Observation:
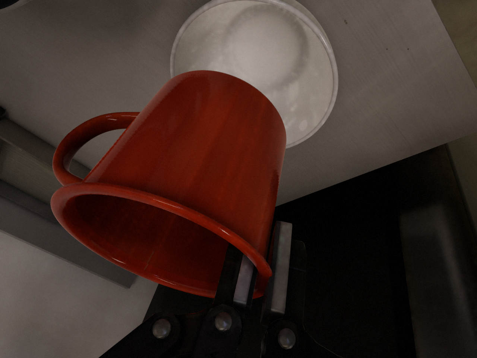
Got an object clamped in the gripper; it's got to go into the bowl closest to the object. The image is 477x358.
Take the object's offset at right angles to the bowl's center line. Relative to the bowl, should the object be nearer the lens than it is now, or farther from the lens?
Farther

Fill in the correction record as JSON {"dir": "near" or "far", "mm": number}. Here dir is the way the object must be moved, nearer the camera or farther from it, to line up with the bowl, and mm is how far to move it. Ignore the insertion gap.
{"dir": "far", "mm": 14.3}

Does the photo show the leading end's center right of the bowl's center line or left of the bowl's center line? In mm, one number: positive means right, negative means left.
-8.4

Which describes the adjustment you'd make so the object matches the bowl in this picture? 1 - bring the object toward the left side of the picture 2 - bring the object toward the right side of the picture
2

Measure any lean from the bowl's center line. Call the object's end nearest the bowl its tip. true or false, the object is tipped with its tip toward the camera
true

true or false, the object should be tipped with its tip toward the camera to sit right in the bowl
false

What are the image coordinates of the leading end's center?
[219, 130]

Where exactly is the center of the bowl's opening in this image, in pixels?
[249, 91]

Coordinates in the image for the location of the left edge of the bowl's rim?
[173, 58]

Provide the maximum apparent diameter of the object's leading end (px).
135 px

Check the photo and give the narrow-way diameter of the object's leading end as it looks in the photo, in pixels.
96 px

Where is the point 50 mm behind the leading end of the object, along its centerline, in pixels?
[188, 199]

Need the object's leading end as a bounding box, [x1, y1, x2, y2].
[157, 68, 285, 174]

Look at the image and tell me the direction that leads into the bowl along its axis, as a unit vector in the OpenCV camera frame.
[0.24, -0.75, 0.62]

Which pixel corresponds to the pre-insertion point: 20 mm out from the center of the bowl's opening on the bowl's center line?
[243, 106]

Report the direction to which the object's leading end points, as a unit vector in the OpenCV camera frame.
[0.26, -0.76, 0.60]

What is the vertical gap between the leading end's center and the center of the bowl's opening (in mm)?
68.3 mm

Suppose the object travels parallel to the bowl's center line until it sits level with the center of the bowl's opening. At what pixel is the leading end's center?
[245, 71]

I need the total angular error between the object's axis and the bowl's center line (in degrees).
1.8 degrees
